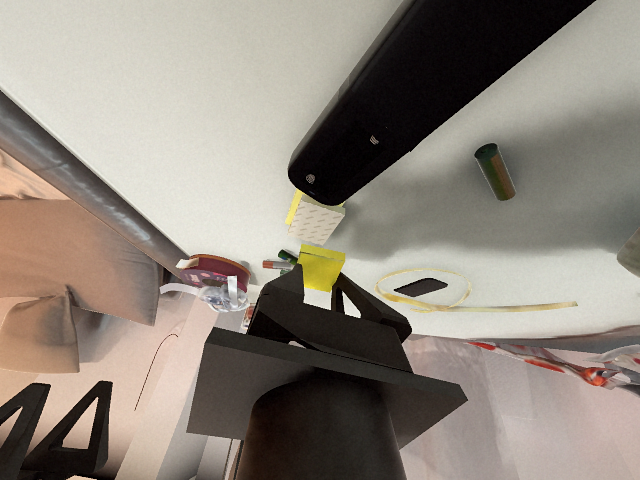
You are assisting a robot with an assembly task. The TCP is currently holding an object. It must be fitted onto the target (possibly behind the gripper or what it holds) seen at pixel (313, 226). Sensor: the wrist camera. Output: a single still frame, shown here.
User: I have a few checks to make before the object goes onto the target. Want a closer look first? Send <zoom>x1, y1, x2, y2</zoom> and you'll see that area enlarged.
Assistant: <zoom>270, 170, 410, 310</zoom>
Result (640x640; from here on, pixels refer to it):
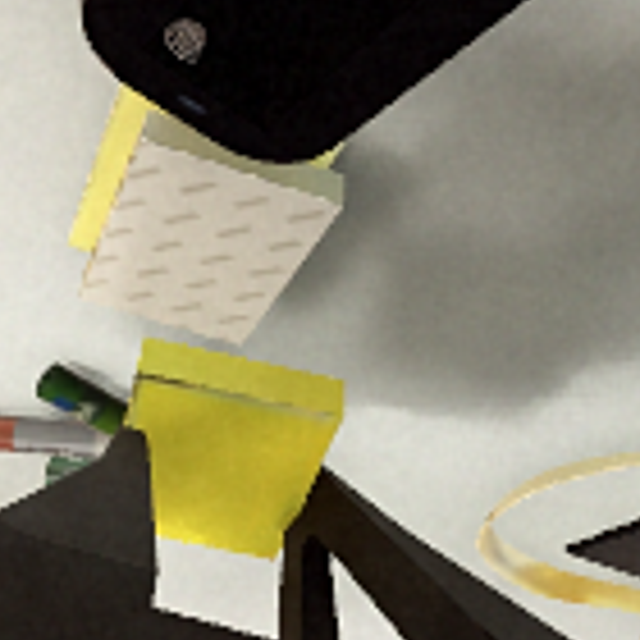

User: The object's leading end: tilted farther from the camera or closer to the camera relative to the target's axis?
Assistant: farther

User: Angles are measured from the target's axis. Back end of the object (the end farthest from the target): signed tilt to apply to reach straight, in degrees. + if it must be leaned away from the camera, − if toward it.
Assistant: 11°

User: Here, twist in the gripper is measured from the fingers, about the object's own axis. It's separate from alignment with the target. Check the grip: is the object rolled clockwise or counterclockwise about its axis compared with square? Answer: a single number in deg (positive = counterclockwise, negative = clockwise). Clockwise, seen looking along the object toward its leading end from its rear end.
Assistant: 9

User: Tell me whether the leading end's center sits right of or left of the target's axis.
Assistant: right

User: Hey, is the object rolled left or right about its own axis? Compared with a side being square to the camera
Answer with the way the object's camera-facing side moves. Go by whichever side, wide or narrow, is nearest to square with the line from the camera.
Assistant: right

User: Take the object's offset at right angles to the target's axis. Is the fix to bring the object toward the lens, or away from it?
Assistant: Toward the lens, 21.1 mm.

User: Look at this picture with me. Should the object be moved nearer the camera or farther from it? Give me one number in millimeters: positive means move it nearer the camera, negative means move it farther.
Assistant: +21.1 mm

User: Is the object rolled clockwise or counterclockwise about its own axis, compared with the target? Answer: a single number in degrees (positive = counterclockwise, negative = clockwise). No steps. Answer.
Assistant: 9

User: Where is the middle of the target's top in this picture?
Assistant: (197, 256)

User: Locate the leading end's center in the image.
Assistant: (217, 440)

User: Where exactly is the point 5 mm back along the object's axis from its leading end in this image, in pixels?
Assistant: (215, 461)

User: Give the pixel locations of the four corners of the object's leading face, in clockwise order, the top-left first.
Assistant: (144, 334), (345, 379), (277, 525), (110, 491)

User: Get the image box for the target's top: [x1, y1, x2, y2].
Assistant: [78, 137, 342, 346]

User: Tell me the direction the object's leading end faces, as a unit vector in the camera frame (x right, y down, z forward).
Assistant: [0.10, -0.69, 0.71]

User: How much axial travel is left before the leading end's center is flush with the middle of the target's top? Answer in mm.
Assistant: 26.7 mm

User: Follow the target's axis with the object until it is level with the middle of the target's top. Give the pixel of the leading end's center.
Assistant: (232, 325)
